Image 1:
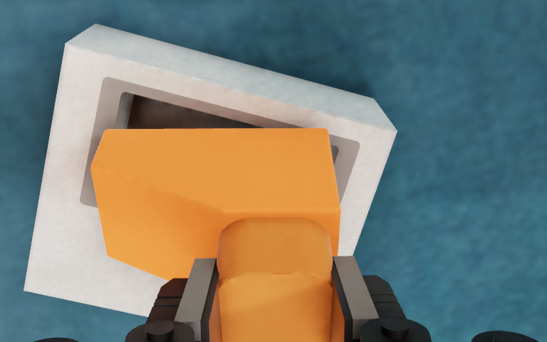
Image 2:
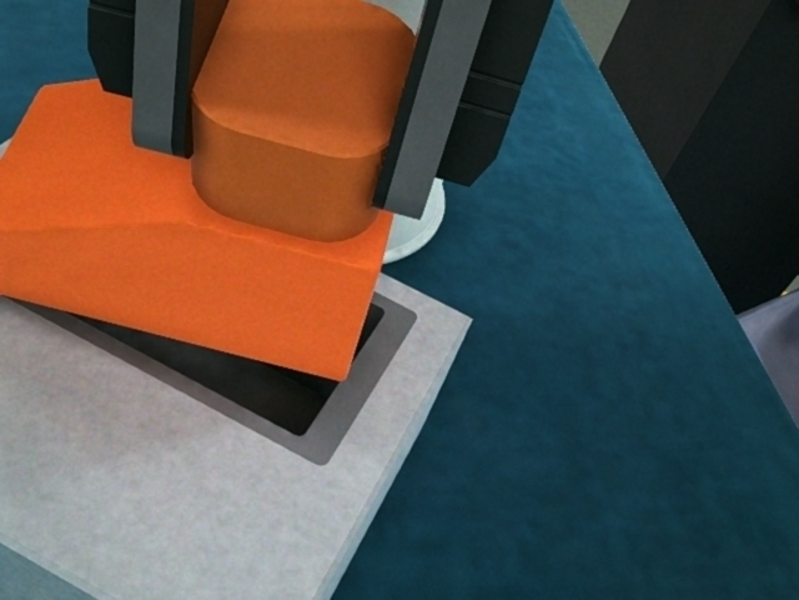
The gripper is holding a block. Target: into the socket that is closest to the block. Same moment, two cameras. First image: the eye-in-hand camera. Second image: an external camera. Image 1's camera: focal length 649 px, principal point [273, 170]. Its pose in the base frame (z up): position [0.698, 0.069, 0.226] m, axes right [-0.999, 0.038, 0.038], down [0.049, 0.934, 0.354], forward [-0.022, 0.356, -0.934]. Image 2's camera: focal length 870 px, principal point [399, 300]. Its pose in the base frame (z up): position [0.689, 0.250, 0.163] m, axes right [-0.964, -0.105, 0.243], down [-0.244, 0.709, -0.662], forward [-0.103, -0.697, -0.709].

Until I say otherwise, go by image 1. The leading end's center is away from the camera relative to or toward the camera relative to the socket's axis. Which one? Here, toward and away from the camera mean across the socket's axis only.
toward
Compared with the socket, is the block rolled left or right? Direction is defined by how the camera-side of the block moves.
left
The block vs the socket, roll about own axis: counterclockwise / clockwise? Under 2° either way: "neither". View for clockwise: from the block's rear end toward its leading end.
counterclockwise
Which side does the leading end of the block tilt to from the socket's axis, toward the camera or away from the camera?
toward
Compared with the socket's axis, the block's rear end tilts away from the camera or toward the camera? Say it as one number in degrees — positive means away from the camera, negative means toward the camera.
14
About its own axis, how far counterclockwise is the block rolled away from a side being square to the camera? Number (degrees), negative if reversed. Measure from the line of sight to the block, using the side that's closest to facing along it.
7
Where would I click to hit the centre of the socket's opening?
[218, 173]
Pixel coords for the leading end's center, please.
[218, 174]
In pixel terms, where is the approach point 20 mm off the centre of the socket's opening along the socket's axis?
[216, 199]
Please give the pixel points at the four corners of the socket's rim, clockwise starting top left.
[121, 90], [340, 147], [306, 247], [99, 199]
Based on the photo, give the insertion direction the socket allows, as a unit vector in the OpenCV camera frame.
[-0.04, -0.35, 0.93]
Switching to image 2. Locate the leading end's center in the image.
[196, 262]
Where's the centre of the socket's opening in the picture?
[190, 287]
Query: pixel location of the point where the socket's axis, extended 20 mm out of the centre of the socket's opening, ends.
[198, 208]
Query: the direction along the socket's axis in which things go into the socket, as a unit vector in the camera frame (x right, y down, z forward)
[-0.24, 0.66, 0.71]
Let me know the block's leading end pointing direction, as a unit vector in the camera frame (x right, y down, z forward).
[-0.18, 0.49, 0.86]
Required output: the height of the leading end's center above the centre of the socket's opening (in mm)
5
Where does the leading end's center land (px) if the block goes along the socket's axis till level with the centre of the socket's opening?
[193, 281]
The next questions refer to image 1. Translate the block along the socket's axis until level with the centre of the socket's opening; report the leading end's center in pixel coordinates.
[219, 168]
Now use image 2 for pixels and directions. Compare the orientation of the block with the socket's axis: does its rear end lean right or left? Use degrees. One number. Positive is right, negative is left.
-4
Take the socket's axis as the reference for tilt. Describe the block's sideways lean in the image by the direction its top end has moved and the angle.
Left, 4°
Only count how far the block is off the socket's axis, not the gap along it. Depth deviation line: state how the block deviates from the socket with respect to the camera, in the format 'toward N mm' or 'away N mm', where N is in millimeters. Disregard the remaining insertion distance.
away 1 mm
